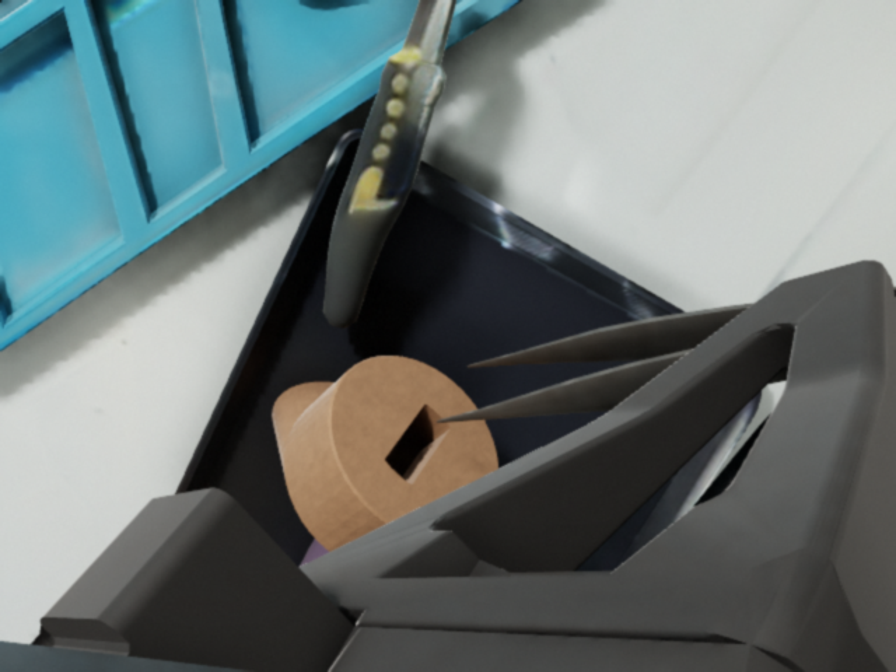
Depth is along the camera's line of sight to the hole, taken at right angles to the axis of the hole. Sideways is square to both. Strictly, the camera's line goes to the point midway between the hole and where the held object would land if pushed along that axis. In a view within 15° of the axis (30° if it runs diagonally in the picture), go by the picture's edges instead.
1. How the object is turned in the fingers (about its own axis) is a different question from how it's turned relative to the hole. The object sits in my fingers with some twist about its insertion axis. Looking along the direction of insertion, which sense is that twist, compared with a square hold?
Counterclockwise

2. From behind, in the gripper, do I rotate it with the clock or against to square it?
with

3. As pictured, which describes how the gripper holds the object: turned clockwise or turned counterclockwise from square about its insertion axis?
It's held turned counterclockwise from square.

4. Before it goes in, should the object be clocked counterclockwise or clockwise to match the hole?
clockwise

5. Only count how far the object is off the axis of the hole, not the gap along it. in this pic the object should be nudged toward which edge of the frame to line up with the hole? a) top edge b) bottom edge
b

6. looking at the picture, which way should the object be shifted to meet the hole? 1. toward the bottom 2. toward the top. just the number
1

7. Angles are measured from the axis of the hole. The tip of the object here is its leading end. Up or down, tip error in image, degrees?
Up 17°

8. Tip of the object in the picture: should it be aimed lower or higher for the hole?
lower

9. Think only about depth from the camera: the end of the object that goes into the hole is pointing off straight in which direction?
Away from the camera

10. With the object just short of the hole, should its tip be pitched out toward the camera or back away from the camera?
Out toward the camera

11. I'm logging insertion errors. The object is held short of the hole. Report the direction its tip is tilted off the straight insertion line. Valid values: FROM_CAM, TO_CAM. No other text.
FROM_CAM

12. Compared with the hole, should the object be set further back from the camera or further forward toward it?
Further forward
